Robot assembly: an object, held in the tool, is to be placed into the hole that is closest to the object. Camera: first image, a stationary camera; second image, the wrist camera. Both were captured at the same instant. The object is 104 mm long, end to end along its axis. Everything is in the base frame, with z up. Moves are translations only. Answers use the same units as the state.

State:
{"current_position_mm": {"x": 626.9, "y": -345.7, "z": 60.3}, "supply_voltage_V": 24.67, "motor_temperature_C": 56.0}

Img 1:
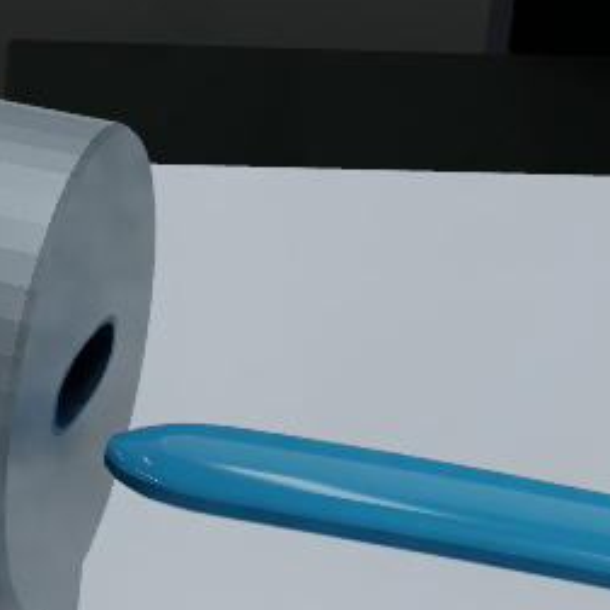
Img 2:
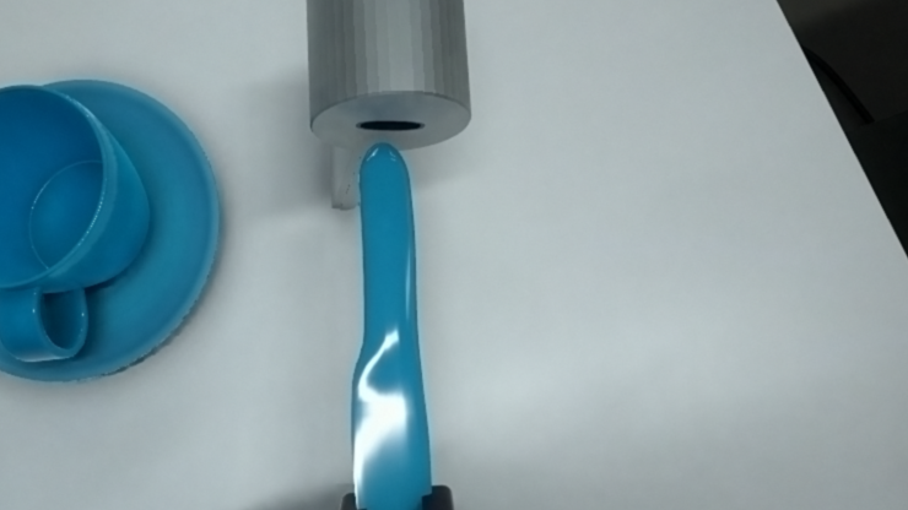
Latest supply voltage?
24.67 V

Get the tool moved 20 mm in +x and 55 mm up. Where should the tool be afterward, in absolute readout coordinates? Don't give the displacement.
{"x": 646.9, "y": -345.7, "z": 115.3}
